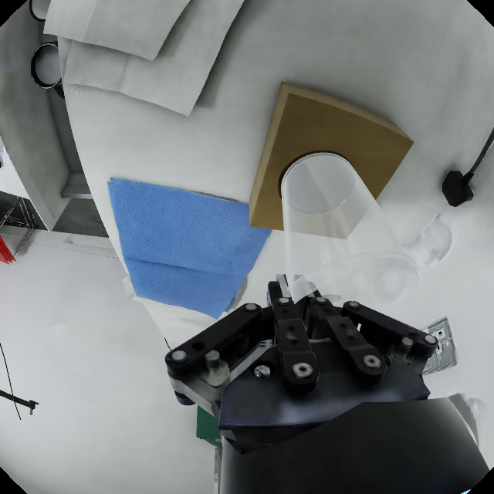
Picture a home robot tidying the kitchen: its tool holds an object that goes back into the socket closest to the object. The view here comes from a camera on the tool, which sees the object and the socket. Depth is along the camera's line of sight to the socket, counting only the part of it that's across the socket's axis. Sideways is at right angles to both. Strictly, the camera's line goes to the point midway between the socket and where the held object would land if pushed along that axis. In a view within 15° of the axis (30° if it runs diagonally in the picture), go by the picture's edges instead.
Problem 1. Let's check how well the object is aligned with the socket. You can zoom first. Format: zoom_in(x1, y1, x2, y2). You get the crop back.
zoom_in(180, 80, 420, 320)
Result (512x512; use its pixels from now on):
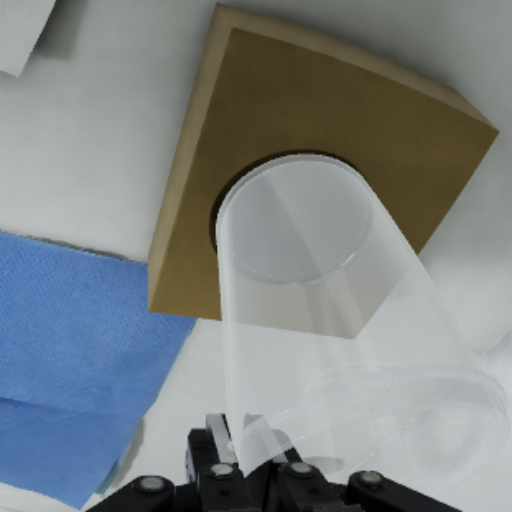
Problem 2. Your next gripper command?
Shift the object 1.1 mm to the left and 1.0 mm away from the viewer. Then slide it straight in.
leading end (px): [297, 223]
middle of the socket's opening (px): [294, 224]
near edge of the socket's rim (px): [268, 155]
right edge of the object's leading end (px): [372, 198]
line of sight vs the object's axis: 41°
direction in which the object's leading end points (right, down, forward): [0.00, -0.80, 0.60]
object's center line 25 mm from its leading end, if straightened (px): [309, 258]
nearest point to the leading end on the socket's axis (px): [295, 225]
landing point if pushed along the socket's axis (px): [296, 221]
